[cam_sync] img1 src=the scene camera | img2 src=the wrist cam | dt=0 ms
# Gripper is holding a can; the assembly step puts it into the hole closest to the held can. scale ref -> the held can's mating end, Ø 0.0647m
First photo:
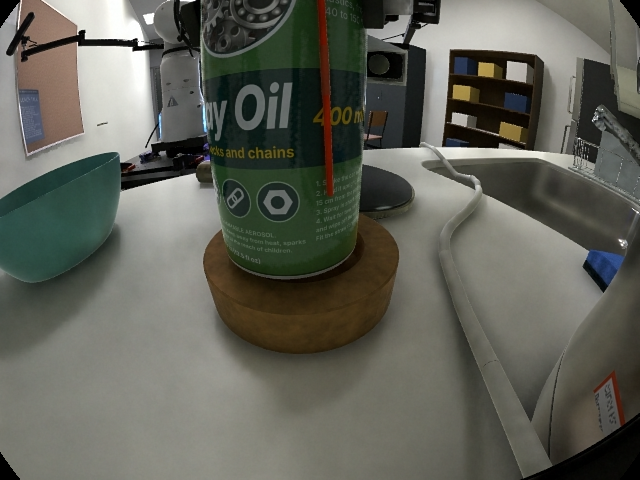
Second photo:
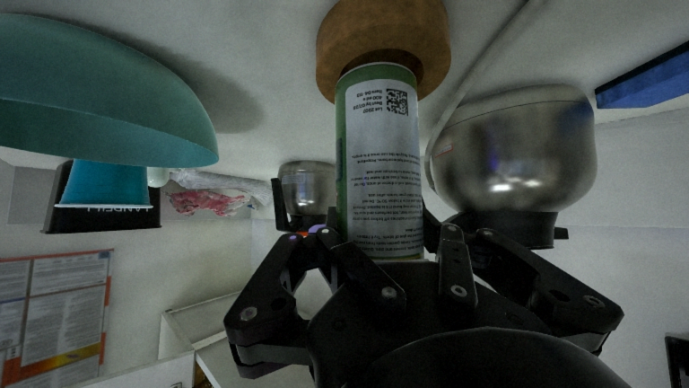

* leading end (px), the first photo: [290, 239]
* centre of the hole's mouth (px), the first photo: [300, 241]
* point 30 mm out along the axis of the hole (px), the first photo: [298, 186]
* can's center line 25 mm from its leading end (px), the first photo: [288, 192]
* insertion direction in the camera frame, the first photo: [0.00, 0.86, 0.51]
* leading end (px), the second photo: [374, 89]
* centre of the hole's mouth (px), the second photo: [379, 82]
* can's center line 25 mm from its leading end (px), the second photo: [375, 118]
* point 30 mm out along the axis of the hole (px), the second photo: [380, 118]
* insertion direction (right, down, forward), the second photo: [-0.01, -1.00, 0.09]
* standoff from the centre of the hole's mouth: 3.1 mm
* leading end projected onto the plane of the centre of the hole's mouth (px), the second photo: [374, 85]
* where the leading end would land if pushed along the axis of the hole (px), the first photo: [291, 244]
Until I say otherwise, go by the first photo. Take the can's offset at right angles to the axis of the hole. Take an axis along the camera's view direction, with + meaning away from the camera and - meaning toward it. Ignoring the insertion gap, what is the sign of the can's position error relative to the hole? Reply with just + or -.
-
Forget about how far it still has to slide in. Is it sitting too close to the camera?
Yes
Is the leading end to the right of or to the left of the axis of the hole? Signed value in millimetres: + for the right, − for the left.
-4.7
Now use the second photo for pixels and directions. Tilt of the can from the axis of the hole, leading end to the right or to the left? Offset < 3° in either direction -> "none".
none
